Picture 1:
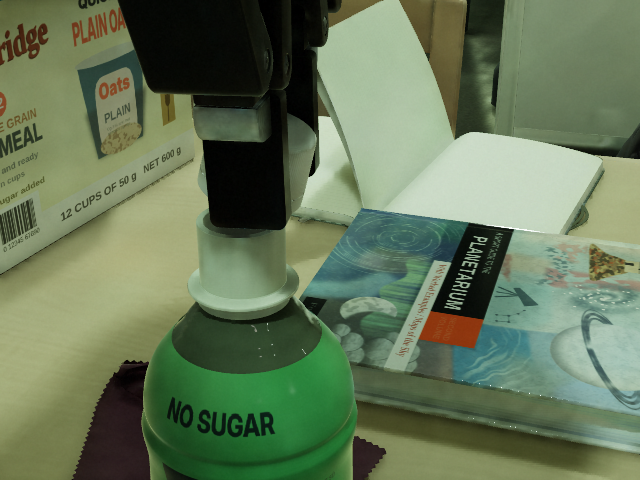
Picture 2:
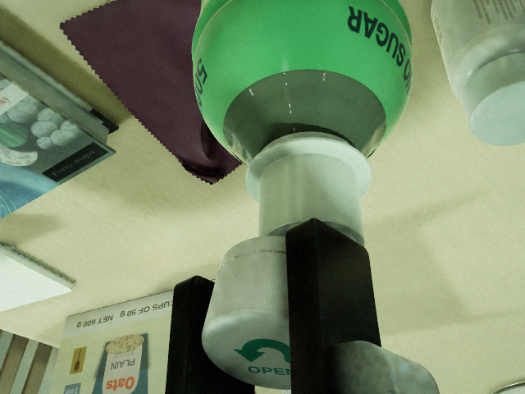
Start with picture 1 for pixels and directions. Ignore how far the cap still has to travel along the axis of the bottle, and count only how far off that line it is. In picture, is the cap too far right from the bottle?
Yes

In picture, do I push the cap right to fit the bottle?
No

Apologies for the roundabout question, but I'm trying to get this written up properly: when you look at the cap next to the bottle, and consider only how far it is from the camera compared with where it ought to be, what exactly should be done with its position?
Move it closer to the camera

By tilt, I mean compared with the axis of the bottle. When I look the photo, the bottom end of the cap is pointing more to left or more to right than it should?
left

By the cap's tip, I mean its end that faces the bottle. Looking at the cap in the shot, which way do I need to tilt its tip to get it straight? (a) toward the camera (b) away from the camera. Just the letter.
a

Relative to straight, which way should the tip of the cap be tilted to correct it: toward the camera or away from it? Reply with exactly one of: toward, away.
toward
